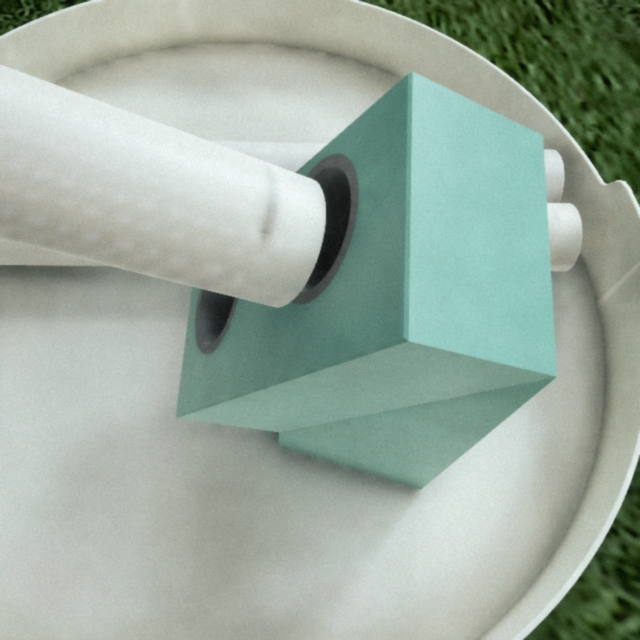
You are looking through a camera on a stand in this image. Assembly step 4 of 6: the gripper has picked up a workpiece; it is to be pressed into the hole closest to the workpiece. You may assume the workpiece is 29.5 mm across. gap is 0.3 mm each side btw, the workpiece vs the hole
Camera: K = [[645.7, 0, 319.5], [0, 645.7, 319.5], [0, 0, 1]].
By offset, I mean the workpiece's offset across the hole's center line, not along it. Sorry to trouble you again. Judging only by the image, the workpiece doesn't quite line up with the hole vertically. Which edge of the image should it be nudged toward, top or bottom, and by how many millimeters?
Top, 5 mm

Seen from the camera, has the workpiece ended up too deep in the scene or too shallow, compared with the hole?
Too shallow

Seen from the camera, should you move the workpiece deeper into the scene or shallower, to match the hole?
Deeper

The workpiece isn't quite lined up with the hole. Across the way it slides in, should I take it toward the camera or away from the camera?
away
